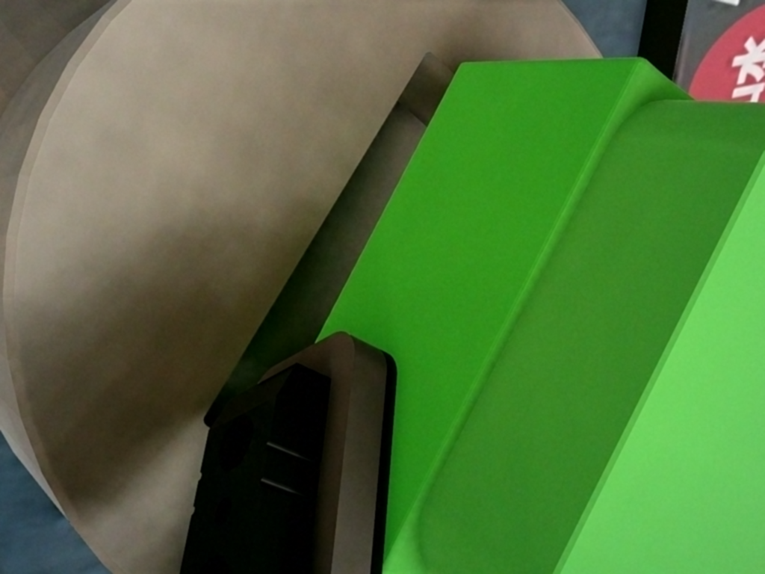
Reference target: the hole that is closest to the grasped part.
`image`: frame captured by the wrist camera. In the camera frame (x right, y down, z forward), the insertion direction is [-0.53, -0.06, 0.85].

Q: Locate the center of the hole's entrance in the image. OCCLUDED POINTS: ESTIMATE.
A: (405, 289)
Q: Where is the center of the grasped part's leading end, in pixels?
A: (437, 298)
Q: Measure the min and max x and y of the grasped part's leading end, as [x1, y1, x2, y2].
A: [253, 57, 596, 517]
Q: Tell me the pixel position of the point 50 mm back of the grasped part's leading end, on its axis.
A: (702, 403)
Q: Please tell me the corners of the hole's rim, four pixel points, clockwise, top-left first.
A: (429, 47), (566, 183), (380, 529), (199, 423)
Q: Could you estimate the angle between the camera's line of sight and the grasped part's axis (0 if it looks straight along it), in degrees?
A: 35°
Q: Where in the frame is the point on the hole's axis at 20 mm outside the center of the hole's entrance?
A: (484, 298)
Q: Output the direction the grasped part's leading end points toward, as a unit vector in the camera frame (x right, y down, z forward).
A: [-0.49, -0.20, 0.85]
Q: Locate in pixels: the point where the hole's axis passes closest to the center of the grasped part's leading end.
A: (436, 292)
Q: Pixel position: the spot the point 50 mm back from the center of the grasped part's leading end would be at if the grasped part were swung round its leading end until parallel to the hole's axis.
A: (723, 334)
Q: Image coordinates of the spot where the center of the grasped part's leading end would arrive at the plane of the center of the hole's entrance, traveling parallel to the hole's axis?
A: (406, 294)
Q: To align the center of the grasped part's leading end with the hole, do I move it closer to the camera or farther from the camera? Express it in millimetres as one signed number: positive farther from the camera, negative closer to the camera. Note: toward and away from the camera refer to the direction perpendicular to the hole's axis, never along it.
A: -0.4
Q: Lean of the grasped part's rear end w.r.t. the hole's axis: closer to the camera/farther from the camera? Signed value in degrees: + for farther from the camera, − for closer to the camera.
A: -1
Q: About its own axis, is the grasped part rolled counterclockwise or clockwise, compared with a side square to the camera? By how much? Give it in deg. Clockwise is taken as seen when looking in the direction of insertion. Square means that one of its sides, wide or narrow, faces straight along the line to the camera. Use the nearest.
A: clockwise, 7°
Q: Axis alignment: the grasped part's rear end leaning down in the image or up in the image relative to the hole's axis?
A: down
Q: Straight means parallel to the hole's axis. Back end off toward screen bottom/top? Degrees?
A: Toward screen bottom, 8°
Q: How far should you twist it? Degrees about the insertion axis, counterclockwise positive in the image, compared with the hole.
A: -8
